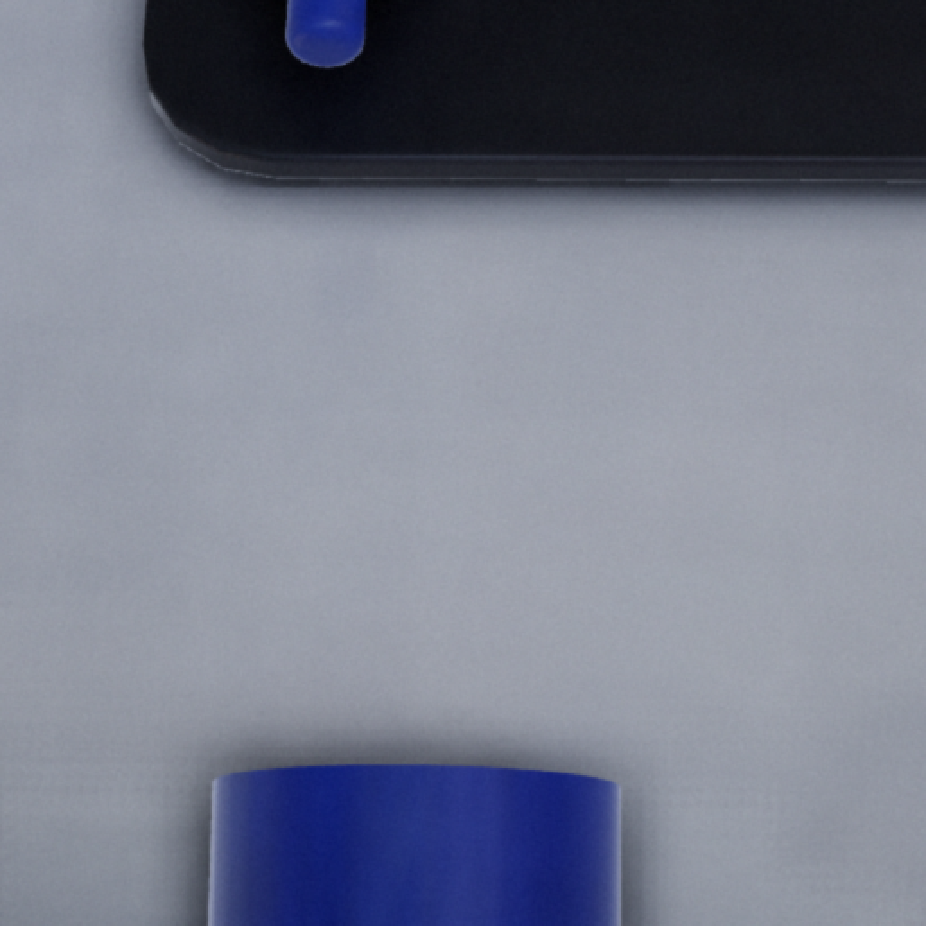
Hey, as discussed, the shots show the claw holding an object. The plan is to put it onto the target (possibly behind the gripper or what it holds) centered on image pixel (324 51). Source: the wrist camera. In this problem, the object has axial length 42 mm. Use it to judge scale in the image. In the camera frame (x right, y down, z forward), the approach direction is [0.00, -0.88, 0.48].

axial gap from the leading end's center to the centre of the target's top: 40 mm
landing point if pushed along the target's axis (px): (421, 76)
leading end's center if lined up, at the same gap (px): (299, 774)
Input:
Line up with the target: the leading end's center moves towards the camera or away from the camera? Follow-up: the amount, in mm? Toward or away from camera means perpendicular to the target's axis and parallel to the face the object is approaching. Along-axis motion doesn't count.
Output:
towards, 2 mm
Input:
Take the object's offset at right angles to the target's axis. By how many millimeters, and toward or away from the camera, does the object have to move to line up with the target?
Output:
2 mm toward the camera.
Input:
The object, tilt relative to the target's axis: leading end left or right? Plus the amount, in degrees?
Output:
right, 0.4°
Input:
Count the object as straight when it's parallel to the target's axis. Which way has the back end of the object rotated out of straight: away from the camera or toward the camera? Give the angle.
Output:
Away from the camera, 6.9°
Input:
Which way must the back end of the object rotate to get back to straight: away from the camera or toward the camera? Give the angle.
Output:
Toward the camera, 6.9°
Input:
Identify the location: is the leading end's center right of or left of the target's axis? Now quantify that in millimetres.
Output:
right, 5 mm
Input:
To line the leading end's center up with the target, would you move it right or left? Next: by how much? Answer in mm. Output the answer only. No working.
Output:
left, 5 mm
